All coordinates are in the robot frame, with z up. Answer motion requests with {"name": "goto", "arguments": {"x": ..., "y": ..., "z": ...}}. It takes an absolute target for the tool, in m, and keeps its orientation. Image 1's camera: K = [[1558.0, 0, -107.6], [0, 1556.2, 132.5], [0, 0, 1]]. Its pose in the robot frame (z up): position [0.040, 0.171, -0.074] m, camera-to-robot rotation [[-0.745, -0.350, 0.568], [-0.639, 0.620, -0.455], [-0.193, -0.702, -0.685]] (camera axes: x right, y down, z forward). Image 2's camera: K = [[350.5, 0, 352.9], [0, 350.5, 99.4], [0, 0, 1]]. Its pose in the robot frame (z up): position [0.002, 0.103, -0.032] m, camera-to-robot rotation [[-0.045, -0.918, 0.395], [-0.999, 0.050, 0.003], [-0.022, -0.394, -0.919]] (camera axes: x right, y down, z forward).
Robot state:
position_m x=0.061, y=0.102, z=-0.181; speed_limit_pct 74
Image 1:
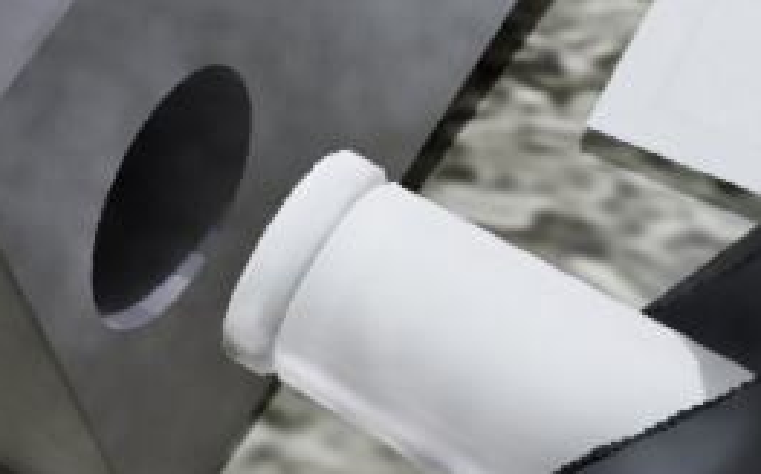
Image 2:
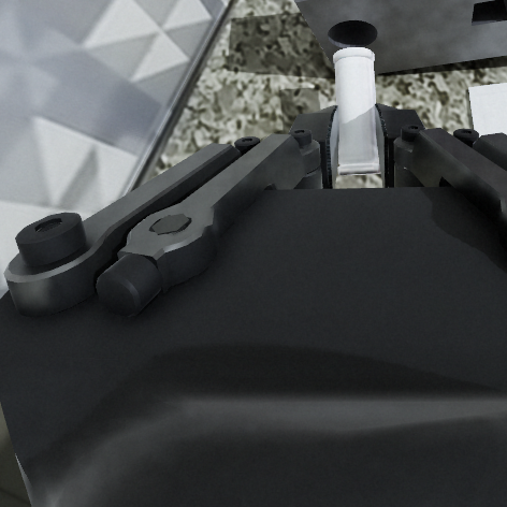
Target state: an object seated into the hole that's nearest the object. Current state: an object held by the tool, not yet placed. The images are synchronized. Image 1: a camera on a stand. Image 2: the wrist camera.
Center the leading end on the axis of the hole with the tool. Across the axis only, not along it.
{"name": "goto", "arguments": {"x": 0.061, "y": 0.102, "z": -0.181}}
